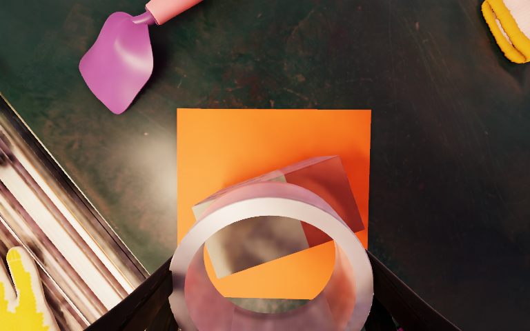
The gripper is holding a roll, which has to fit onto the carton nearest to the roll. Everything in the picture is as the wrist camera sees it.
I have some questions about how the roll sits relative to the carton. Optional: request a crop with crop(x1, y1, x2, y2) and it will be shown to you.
crop(130, 1, 460, 331)
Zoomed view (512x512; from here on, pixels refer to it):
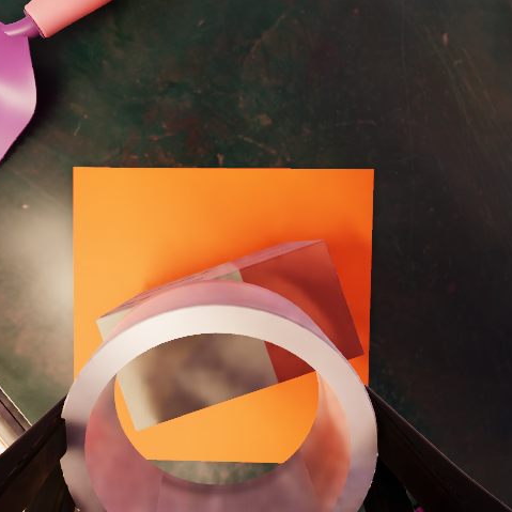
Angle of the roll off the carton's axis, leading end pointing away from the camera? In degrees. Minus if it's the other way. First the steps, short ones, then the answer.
If it were straight, the roll would be seen about 28° from end-on
It's seen about 37° from end-on
Its back end leans 37 - 28 = 9° further from the camera, so its leading end points nearer to the camera
So: -9
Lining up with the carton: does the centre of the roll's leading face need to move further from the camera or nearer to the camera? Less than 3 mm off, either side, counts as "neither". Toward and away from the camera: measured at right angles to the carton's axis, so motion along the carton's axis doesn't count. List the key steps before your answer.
Leading end at (216, 398), carton at (229, 337)
Gap along the axis ≈ 21.5 mm
Pushed straight on, it lands at (216, 372)
Its miss has a component of 33.9 px further from the camera
Scale that way ≈ 2.32 px/mm
Offset = 33.9 / 2.32 = 14.6 mm
So: nearer
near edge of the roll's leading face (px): (207, 279)
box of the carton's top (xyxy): [93, 237, 367, 433]
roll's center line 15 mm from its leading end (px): (216, 431)
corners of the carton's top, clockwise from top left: (93, 319), (326, 237), (367, 355), (135, 433)
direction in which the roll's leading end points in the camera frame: [0.01, -0.17, 0.98]
